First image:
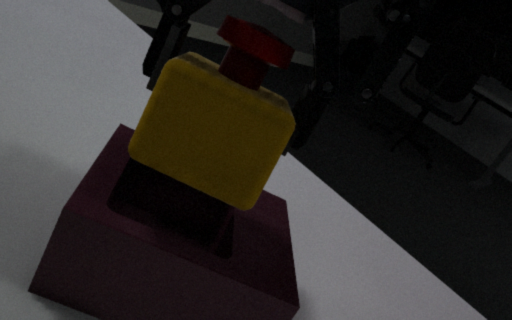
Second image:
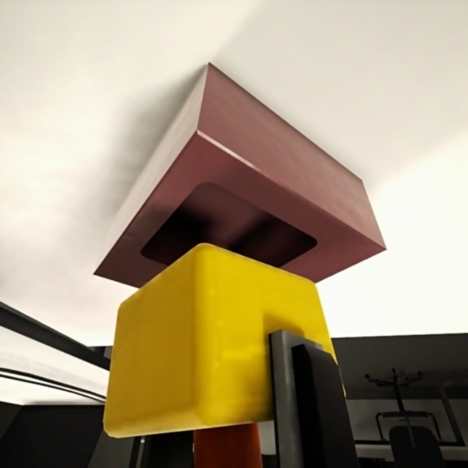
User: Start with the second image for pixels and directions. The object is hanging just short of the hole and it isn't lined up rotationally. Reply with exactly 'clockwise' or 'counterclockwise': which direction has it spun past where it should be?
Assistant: clockwise

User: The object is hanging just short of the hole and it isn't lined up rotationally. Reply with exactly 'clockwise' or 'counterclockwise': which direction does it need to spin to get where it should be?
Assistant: counterclockwise

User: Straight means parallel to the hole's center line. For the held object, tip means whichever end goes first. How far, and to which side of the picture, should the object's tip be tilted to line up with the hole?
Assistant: 7° to the right

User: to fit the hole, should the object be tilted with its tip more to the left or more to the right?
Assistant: right

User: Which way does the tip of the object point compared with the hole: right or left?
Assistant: Left

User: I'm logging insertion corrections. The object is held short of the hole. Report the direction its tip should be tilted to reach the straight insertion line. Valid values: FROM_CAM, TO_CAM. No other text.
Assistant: FROM_CAM

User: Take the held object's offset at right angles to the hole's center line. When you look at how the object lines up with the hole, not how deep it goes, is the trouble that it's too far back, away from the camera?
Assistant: No

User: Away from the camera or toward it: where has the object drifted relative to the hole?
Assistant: Toward it

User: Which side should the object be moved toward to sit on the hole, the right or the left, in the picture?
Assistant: right

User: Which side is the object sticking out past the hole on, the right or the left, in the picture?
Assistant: left
